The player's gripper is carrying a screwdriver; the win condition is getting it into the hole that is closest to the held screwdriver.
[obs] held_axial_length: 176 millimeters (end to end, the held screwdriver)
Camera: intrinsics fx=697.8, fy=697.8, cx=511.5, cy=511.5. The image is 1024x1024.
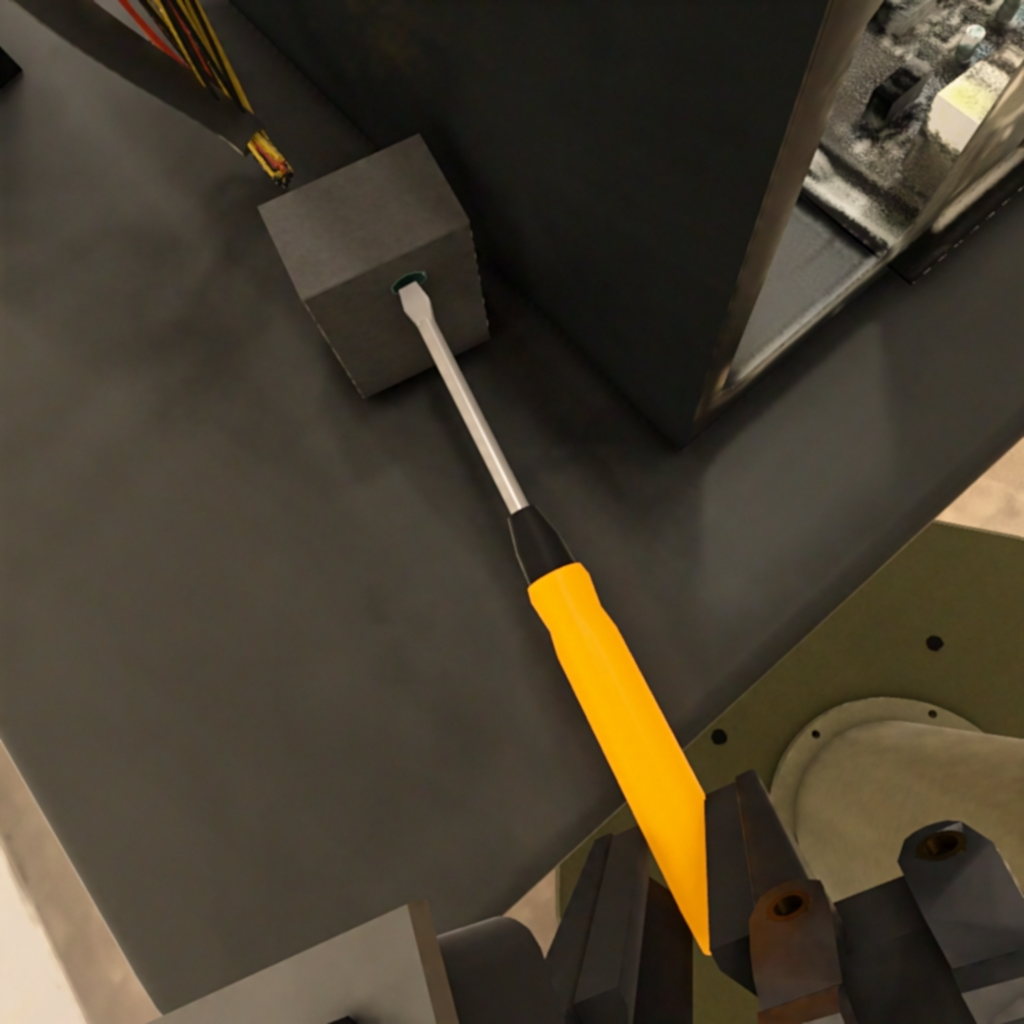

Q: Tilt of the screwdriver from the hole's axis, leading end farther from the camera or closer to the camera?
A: farther
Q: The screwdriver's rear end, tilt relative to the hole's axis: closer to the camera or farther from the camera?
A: closer
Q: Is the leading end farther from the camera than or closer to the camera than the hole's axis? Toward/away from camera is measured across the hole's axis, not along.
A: closer
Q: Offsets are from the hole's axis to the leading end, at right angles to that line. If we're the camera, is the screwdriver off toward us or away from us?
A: toward us
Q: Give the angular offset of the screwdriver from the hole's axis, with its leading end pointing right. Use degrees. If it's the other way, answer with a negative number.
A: +1
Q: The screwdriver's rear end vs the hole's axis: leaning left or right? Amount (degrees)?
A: 1 deg left
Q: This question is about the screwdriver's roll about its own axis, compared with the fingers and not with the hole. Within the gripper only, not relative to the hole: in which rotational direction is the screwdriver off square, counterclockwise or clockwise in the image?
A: Clockwise
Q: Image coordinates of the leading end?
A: [407, 286]
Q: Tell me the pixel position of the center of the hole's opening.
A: [409, 282]
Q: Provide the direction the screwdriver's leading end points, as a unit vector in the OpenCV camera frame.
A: [-0.43, -0.86, 0.29]
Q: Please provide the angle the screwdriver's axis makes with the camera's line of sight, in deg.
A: 54
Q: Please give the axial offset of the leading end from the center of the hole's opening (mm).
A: 2.0
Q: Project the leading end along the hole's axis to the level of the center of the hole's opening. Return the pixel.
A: [404, 281]
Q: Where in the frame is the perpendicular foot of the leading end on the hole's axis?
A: [411, 288]
